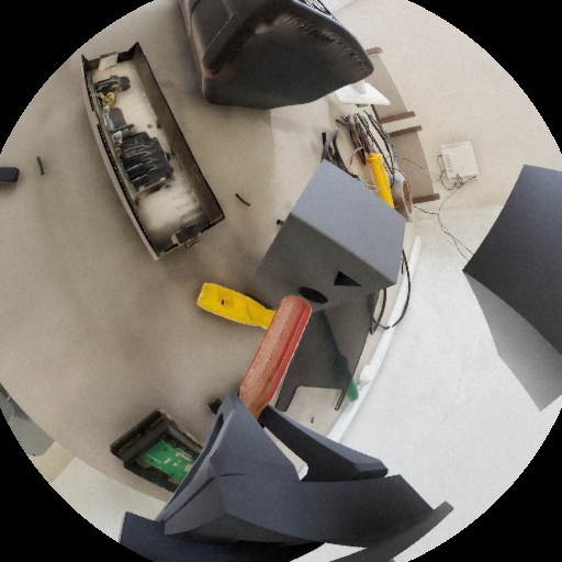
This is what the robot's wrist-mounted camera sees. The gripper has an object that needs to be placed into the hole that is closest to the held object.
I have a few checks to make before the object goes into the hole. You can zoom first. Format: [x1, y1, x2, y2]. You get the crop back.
[230, 230, 390, 390]
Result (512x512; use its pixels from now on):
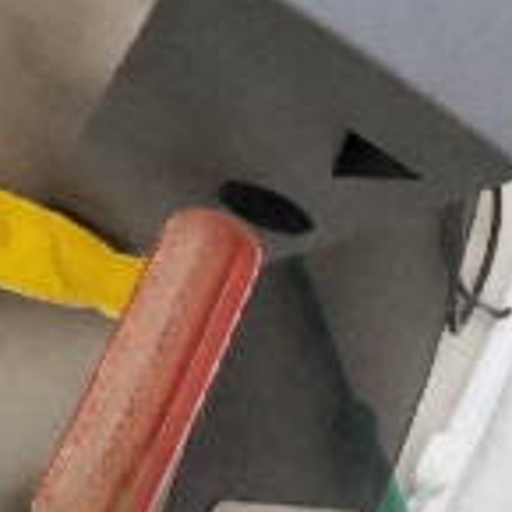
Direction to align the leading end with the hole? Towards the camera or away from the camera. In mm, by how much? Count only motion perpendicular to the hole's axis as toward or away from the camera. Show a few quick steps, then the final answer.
Leading end at [223, 218], hole at [263, 209]
Gap along the axis ≈ 5.8 mm
Pushed straight in, it lands at [236, 191]
Its miss has a component of 5.6 px towards the camera
Scale that way ≈ 2.04 px/mm
Offset = 5.6 / 2.04 = 2.7 mm
So: 2.7 mm away
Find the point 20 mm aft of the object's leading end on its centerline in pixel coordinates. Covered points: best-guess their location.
[178, 319]
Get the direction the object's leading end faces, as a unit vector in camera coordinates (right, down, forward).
[0.41, -0.83, 0.37]
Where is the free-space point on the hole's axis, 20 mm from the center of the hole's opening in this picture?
[221, 306]
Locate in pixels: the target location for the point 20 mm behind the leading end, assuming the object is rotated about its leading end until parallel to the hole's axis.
[177, 319]
